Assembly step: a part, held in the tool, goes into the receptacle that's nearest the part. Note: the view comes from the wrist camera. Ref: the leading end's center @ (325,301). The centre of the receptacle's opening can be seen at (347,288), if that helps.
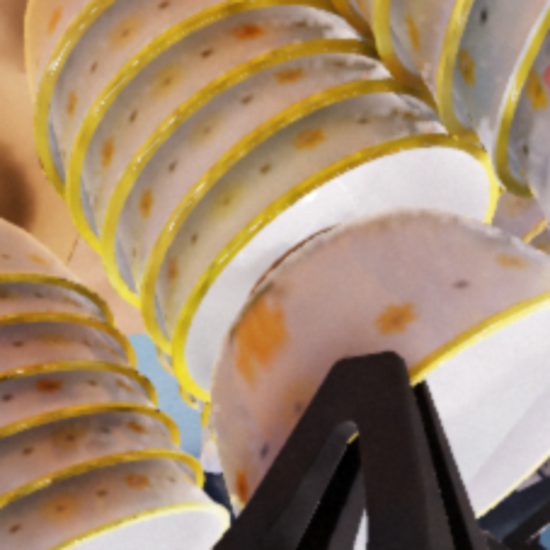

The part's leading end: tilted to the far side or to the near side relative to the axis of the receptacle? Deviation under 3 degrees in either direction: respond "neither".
Far side
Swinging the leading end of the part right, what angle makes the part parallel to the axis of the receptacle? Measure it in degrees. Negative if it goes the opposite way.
+4
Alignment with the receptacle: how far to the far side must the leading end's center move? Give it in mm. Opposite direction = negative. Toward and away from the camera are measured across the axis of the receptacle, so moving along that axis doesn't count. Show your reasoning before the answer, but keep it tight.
Leading end at (325,301), receptacle at (347,288)
Gap along the axis ≈ 6.4 mm
Pushed straight in, it lands at (314,285)
Its miss has a component of 21.6 px to the near side
Scale that way ≈ 1.44 px/mm
Offset = 21.6 / 1.44 = 15.0 mm
Answer: +15.0
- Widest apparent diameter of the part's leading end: 204 px
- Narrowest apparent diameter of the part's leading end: 116 px
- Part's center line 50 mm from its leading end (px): (422,422)
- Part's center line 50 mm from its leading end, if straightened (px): (418,435)
